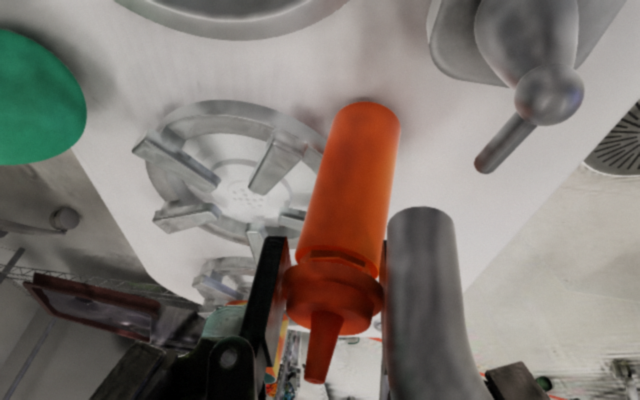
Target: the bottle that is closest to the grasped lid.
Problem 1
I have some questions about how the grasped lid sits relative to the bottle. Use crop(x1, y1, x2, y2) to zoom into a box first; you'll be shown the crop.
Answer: crop(240, 80, 560, 400)
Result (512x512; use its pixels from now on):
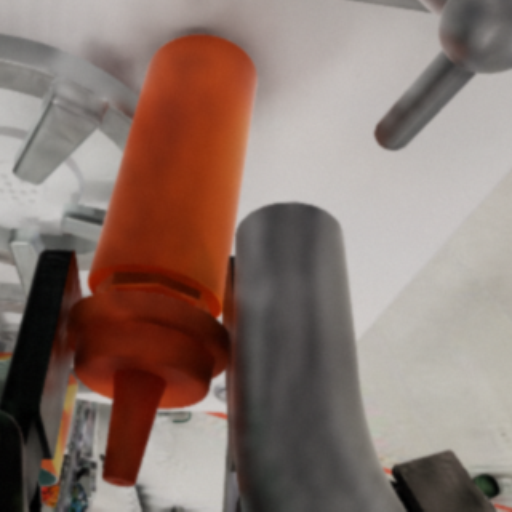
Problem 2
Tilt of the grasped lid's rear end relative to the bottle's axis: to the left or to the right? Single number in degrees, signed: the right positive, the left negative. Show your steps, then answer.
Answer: Leading end at (148, 330)
30 mm back along its center line: (128, 478)
If it were straight, that would be at (126, 479)
The difference has a component of 2.0 px to the right
At about 5.45 px/mm, that's 2.0 / 5.45 = 0.4 mm
Its rear end leans asin(0.4 / 30) = 1° that way, so its leading end points to the left
So: 1
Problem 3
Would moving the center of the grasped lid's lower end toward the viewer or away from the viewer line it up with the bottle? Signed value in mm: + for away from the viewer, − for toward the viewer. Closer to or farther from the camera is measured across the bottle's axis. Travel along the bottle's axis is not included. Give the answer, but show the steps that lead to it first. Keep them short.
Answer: Leading end at (148, 330), bottle at (150, 312)
Gap along the axis ≈ 13.4 mm
Pushed straight on, it lands at (156, 276)
Its miss has a component of 36.7 px toward the viewer
Scale that way ≈ 2.02 px/mm
Offset = 36.7 / 2.02 = 18.2 mm
So: 18.2
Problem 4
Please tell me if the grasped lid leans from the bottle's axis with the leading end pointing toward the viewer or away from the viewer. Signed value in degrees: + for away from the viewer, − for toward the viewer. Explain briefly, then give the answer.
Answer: Leading end at (148, 330)
30 mm back along its center line: (128, 478)
If it were straight, that would be at (126, 479)
The difference has a component of 0.8 px toward the viewer
At about 1.32 px/mm, that's 0.8 / 1.32 = 0.6 mm
Its rear end leans asin(0.6 / 30) = 1° that way, so its leading end points away from the viewer
So: 1
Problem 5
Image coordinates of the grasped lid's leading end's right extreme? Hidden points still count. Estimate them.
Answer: (230, 342)
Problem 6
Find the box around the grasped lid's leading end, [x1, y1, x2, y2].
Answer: [68, 287, 231, 365]
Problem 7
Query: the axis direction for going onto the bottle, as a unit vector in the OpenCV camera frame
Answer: [0.16, -0.78, 0.61]
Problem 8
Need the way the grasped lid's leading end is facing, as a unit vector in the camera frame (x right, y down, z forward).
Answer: [0.15, -0.77, 0.62]
